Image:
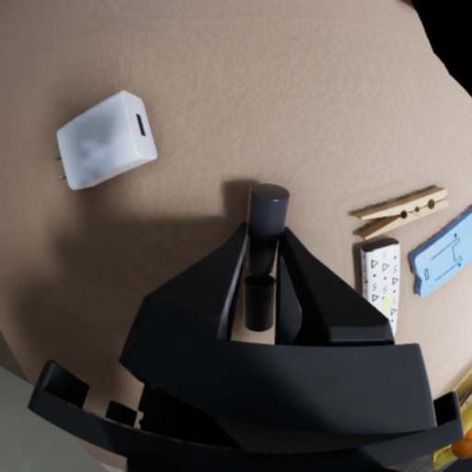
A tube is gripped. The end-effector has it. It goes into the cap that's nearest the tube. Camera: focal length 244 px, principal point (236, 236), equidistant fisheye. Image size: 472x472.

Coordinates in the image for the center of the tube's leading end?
(259, 267)
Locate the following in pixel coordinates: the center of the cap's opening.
(259, 279)
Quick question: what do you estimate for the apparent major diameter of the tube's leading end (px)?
26 px
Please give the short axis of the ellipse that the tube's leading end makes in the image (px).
17 px
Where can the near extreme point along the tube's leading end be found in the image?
(259, 276)
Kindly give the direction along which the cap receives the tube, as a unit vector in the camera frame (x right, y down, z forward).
[0.03, 0.96, 0.28]
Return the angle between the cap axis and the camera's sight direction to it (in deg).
63.4 degrees
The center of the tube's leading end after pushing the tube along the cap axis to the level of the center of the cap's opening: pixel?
(259, 280)
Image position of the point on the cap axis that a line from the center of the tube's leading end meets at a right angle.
(259, 267)
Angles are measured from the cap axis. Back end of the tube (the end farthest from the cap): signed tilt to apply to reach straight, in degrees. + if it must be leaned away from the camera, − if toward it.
17.2°
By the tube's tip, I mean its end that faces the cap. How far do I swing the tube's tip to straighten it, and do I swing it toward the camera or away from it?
17.2°, toward the camera
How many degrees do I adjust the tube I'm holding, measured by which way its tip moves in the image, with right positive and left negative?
6.0°
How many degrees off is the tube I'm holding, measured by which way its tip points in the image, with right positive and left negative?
-6.0°
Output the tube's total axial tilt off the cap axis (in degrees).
18.2 degrees
